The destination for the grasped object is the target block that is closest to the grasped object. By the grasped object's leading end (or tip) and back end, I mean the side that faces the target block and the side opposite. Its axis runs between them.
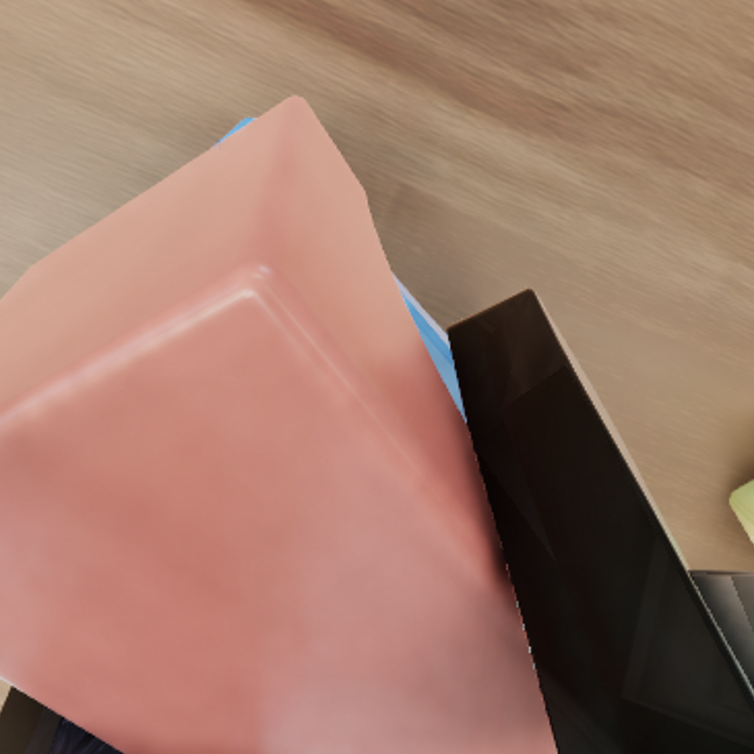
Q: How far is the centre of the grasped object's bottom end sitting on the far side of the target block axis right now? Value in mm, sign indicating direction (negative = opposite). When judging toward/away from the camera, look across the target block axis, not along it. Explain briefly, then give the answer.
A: Leading end at [346, 413], target block at [324, 374]
Gap along the axis ≈ 15.1 mm
Pushed straight on, it lands at [344, 360]
Its miss has a component of 14.2 px nearer to the camera
Scale that way ≈ 7.35 px/mm
Offset = 14.2 / 7.35 = 1.9 mm
So: -1.9
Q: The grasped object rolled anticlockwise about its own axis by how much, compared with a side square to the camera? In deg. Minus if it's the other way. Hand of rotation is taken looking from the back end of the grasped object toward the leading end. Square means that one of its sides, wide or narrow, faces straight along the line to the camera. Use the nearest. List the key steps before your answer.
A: Across its leading end, its midline runs from [233, 469] to [472, 351]
Square to the camera, that would run from [204, 416] to [486, 411]
So it's rolled about 32° anticlockwise
So: 32
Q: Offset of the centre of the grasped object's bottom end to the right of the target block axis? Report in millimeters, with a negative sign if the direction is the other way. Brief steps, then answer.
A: Leading end at [346, 413], target block at [324, 374]
Gap along the axis ≈ 15.1 mm
Pushed straight on, it lands at [344, 360]
Its miss has a component of 19.8 px to the right
Scale that way ≈ 7.86 px/mm
Offset = 19.8 / 7.86 = 2.5 mm
So: 2.5
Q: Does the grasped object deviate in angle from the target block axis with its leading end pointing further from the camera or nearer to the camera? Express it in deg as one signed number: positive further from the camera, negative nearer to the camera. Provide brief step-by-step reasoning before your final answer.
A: Leading end at [346, 413]
20 mm back along its center line: [348, 591]
If it were straight, that would be at [351, 537]
The difference has a component of 60.7 px further from the camera
At about 11.57 px/mm, that's 60.7 / 11.57 = 5.2 mm
Its back end leans asin(5.2 / 20) = 15° that way, so its leading end points nearer to the camera
So: -15
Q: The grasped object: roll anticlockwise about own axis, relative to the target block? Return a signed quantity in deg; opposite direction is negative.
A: -8
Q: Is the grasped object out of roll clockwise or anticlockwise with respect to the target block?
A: clockwise
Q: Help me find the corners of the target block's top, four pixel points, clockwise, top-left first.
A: [69, 270], [248, 110], [553, 468], [385, 590]
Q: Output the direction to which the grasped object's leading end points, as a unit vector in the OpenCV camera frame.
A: [-0.02, -0.49, 0.87]
